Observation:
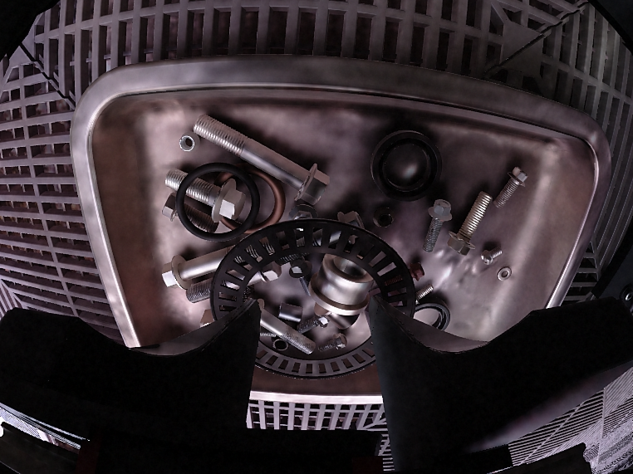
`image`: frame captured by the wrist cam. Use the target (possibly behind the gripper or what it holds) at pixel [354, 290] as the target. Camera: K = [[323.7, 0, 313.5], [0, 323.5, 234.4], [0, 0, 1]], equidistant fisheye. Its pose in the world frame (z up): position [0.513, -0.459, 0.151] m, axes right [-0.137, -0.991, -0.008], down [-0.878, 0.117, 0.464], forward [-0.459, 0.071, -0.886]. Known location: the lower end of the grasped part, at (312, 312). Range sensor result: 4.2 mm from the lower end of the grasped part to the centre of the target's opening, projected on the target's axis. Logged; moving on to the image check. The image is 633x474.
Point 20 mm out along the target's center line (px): (358, 319)

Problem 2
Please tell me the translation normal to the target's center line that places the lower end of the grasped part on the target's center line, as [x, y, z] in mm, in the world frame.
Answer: [7.1, -19.9, 0.0]
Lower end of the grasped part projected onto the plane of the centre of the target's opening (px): (312, 306)

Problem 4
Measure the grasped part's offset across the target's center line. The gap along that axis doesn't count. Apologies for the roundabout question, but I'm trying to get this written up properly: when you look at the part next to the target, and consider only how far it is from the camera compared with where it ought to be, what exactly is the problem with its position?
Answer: It's too far from the camera

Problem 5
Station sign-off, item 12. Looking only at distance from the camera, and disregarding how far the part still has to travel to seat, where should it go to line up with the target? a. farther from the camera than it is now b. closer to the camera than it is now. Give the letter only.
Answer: b

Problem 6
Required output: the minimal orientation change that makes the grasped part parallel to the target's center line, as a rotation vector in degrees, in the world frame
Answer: [0, -1, 0]

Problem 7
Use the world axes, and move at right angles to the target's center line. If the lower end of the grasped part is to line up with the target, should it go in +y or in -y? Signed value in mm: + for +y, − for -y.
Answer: -19.9
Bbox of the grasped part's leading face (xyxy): [211, 217, 414, 375]
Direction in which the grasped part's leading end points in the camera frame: [0.01, -0.45, 0.89]
